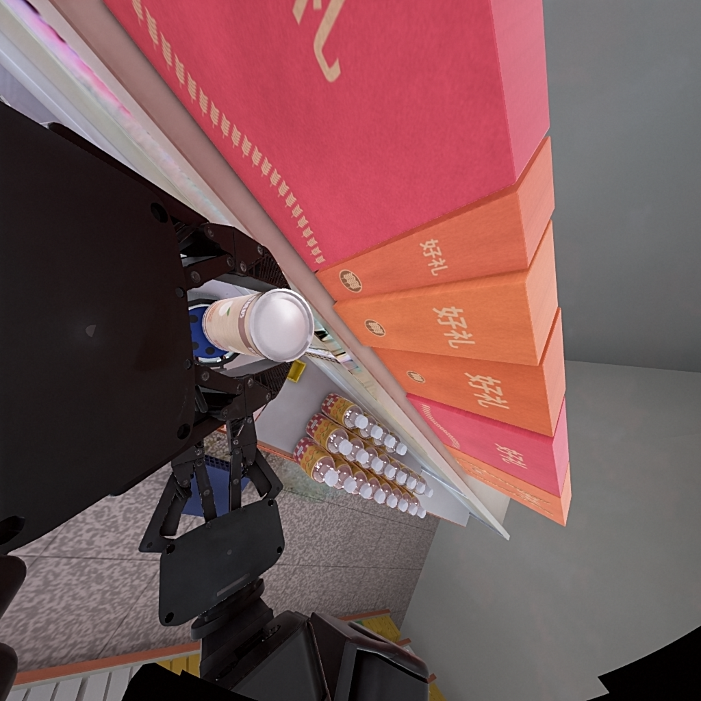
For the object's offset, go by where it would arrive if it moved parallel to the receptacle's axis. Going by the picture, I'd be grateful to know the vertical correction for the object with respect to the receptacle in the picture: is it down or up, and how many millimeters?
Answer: Down, 9.4 mm
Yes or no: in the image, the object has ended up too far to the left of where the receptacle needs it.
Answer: No
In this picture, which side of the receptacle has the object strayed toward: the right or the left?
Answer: It has strayed toward the right.
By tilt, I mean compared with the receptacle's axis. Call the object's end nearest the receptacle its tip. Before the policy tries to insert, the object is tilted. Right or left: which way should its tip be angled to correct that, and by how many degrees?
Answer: Right, 14 degrees
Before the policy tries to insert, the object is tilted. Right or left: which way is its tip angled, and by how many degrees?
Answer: Left, 14 degrees
